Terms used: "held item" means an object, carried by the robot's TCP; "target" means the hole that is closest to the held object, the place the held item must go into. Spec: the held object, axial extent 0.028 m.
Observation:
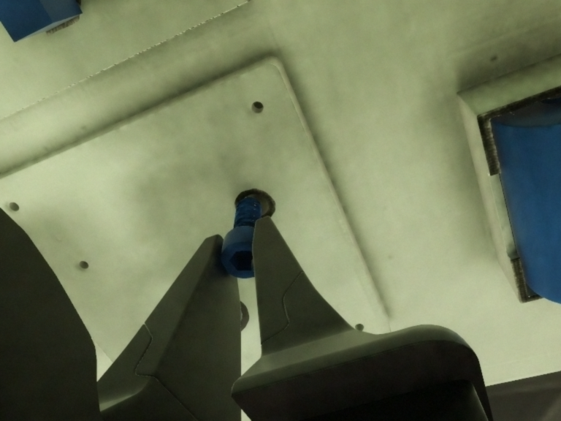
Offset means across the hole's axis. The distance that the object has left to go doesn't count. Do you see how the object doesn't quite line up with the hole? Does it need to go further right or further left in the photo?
It needs to go further right.
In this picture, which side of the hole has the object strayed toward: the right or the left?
It has strayed toward the left.
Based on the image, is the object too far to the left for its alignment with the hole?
Yes
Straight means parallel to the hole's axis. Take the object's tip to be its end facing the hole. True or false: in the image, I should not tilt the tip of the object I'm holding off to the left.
True
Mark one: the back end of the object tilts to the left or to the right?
right
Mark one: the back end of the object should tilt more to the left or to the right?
left
